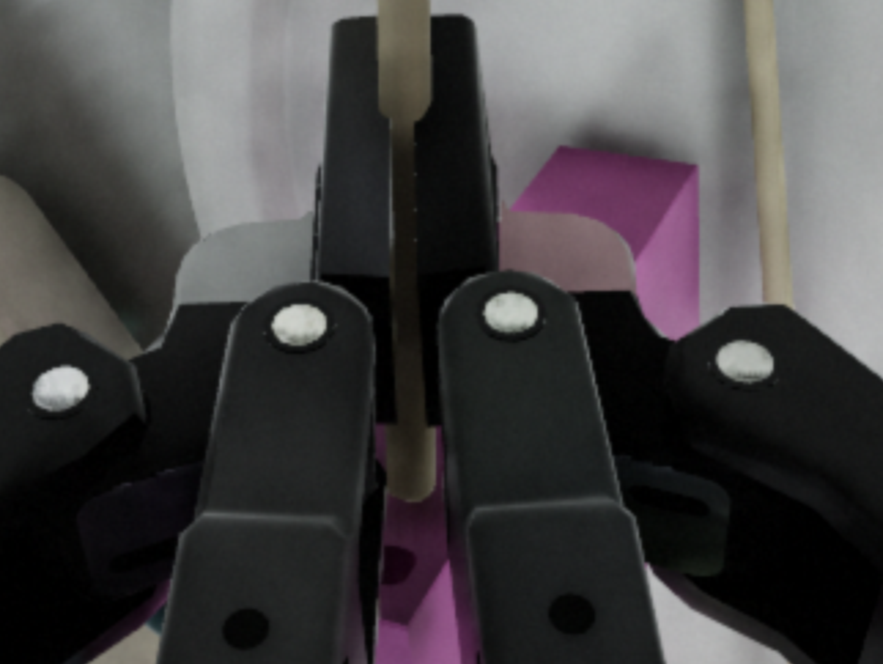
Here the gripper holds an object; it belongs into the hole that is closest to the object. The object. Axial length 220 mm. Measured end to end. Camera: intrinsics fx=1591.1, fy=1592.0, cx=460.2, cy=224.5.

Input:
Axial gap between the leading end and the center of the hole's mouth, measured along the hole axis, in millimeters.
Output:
1.2 mm
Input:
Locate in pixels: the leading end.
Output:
(411, 491)
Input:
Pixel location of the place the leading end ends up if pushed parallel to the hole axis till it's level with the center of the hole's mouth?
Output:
(412, 500)
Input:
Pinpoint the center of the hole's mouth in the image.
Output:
(387, 564)
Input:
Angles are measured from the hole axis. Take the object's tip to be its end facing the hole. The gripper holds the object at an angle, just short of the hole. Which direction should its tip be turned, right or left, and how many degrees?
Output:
Right, 6 degrees
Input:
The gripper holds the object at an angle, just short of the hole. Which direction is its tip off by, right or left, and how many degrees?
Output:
Left, 6 degrees
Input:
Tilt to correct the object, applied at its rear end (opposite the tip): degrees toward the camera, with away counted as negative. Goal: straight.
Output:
10°
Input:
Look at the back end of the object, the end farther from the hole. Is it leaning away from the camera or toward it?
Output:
Away
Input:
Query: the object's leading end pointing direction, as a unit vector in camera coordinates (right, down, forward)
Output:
[0.00, 0.94, 0.35]
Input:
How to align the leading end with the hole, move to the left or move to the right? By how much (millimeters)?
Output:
left, 3.4 mm
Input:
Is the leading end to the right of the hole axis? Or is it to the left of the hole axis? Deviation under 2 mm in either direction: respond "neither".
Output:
right
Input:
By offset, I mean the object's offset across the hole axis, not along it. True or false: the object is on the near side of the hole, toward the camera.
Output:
False
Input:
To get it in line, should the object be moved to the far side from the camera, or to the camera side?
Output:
To the camera side, 9.0 mm.
